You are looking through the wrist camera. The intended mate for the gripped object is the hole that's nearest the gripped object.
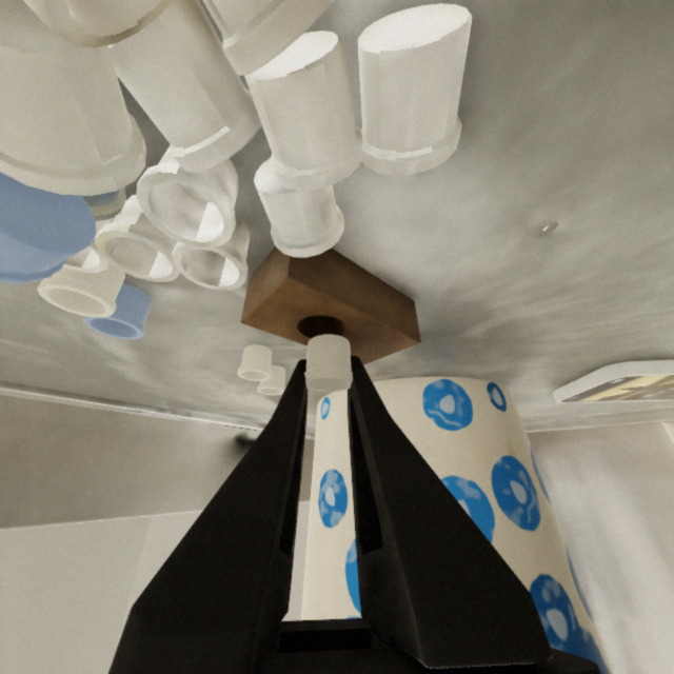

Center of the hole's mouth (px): (321, 328)
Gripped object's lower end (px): (328, 343)
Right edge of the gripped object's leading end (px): (350, 343)
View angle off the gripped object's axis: 64°
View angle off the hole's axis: 60°
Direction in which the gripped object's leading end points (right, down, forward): [-0.01, -0.88, 0.47]
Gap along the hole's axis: 1.8 mm
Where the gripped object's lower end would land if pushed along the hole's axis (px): (329, 339)
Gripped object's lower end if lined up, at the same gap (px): (321, 332)
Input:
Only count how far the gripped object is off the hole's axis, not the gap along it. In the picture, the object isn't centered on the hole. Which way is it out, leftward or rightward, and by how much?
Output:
Rightward, 2.9 mm
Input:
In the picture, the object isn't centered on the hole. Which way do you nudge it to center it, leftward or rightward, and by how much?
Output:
Leftward, 2.9 mm
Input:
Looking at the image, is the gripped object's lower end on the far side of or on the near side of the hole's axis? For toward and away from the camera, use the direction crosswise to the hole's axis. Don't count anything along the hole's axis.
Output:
Far side
